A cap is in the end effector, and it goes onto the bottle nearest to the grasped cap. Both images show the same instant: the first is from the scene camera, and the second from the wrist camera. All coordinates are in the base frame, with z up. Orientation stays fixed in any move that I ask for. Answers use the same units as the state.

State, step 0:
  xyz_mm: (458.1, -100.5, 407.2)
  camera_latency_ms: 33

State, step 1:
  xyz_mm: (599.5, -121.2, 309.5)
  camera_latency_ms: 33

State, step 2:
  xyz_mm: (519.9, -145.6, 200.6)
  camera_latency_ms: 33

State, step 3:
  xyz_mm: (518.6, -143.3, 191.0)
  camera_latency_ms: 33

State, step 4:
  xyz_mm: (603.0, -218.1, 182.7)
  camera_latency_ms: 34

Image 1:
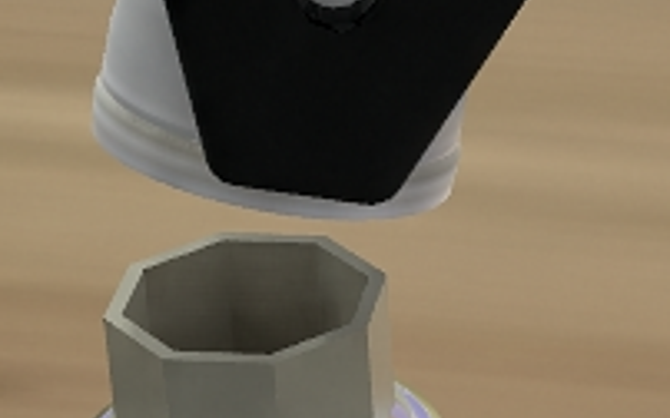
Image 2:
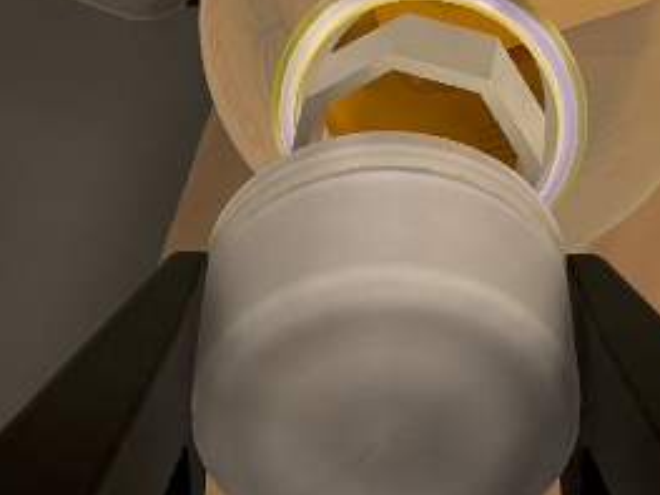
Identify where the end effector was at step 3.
(518.6, -143.3, 191.0)
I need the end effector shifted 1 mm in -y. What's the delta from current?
(0.0, -1.0, 0.0)
